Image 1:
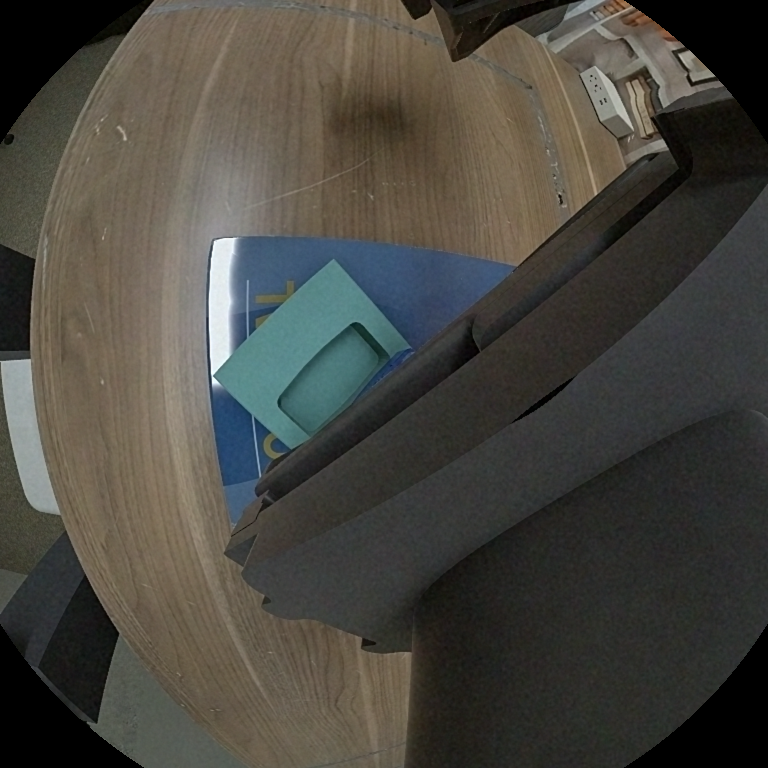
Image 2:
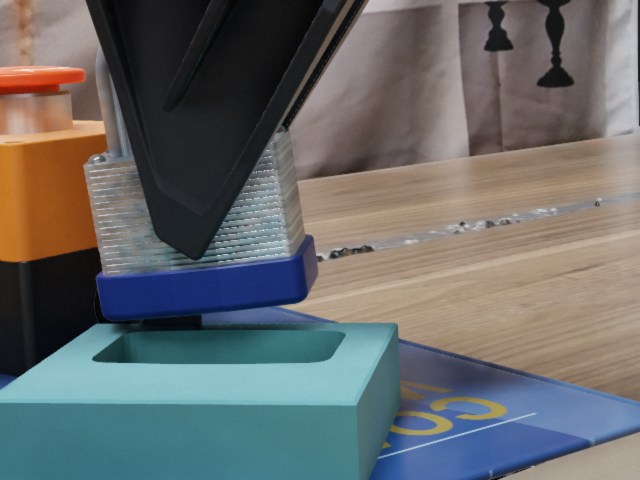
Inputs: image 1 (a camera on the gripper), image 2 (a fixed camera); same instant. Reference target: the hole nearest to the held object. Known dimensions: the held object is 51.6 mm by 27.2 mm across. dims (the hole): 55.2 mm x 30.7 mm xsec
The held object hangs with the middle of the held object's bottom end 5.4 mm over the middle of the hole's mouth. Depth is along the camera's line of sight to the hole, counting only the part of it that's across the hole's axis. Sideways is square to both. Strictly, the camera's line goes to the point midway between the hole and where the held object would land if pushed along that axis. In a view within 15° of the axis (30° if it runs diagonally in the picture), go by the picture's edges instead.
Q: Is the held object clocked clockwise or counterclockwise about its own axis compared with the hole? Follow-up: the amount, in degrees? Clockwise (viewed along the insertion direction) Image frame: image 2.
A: counterclockwise, 2°
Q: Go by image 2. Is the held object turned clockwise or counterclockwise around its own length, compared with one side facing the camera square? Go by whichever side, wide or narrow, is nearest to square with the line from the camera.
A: clockwise
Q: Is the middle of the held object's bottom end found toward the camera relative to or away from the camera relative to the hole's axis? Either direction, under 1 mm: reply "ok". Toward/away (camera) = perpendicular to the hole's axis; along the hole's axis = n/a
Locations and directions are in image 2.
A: away
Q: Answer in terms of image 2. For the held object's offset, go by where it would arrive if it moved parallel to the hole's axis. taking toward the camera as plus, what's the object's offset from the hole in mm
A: -25.1 mm
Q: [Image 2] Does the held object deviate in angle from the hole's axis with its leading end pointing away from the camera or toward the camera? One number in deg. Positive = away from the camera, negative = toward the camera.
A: +3
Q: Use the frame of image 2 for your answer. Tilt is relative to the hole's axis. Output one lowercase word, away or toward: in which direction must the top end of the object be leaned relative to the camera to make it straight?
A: away
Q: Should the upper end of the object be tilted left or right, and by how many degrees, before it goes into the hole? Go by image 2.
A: Right, 6 degrees
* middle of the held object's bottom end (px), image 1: (384, 404)
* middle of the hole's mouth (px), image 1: (336, 380)
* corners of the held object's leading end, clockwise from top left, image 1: (397, 346), (432, 382), (371, 462), (329, 427)
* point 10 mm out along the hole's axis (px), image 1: (341, 382)
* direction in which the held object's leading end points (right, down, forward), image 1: [-0.39, 0.01, 0.92]
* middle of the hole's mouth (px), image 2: (221, 346)
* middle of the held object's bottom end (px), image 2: (213, 300)
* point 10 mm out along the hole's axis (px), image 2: (218, 303)
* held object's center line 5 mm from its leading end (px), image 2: (210, 281)
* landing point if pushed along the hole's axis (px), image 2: (214, 321)
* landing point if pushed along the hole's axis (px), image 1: (380, 402)
